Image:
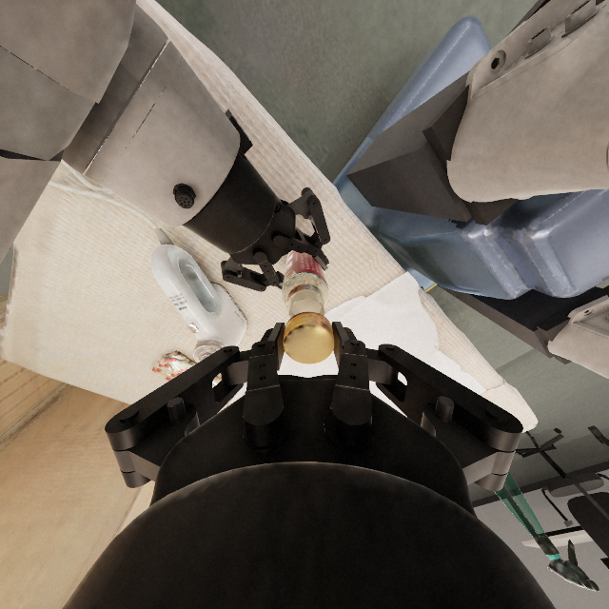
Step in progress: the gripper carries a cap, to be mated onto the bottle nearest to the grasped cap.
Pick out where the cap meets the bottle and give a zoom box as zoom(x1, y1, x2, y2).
zoom(260, 280, 360, 380)
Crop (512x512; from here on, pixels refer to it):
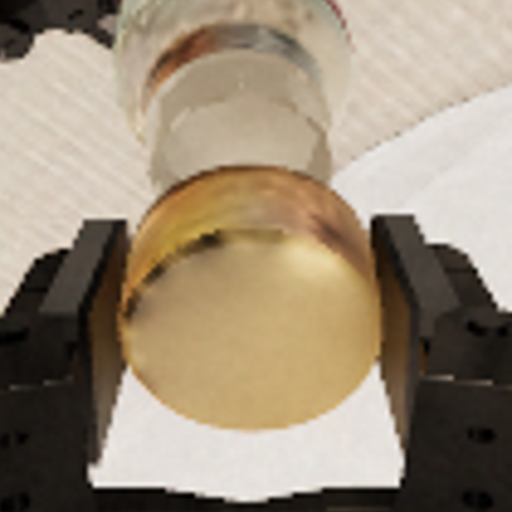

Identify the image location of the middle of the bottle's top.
[241, 172]

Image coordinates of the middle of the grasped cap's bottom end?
[250, 265]

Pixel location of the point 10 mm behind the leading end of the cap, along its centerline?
[250, 304]

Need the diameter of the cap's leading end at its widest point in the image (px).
243

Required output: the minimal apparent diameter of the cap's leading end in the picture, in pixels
195

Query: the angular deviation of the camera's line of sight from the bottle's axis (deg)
34

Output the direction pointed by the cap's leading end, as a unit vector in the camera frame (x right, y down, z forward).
[0.02, -0.49, 0.87]

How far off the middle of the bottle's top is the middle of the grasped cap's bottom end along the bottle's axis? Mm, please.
23 mm

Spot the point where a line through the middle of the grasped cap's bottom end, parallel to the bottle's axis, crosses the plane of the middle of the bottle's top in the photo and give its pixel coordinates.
[242, 186]

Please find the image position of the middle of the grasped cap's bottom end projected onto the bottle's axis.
[249, 250]

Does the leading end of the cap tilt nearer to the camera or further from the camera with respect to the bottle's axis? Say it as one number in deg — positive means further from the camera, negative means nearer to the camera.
2

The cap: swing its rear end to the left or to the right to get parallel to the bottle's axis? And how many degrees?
4° right

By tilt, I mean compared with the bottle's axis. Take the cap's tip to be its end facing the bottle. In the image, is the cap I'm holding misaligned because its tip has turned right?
Yes

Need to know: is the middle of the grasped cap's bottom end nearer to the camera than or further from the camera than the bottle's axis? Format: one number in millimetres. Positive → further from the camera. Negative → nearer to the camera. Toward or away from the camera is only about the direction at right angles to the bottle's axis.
3
